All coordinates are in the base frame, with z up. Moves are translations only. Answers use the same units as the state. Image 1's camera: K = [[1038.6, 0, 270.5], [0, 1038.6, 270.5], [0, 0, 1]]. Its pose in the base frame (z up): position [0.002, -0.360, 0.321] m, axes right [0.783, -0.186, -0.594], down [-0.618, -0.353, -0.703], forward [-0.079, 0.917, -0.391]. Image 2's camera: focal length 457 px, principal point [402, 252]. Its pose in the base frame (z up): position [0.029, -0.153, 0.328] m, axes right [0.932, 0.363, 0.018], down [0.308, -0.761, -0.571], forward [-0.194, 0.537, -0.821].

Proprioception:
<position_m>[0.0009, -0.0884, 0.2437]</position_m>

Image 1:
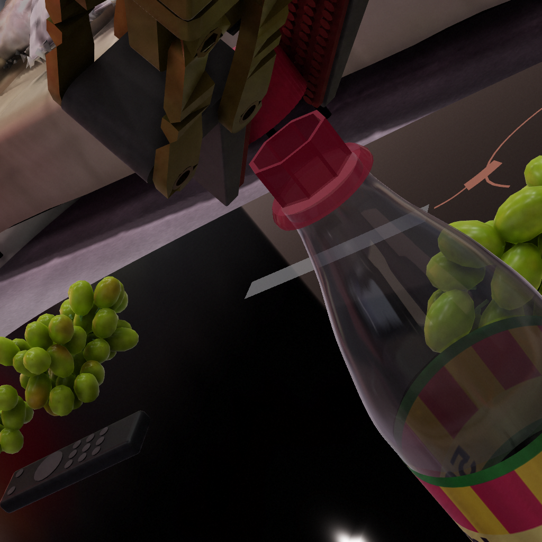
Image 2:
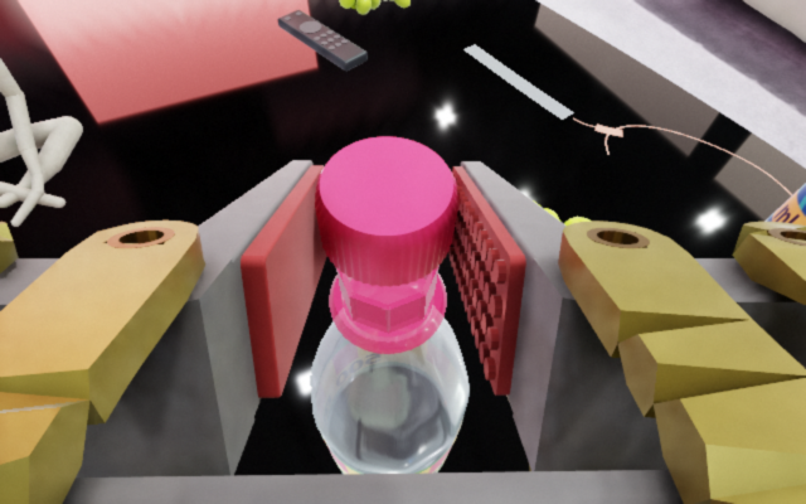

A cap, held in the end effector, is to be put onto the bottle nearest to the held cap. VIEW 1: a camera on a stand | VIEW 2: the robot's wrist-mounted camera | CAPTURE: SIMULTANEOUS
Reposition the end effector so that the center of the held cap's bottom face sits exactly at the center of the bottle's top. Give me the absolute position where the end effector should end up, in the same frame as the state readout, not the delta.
[0.0024, -0.0917, 0.2349]
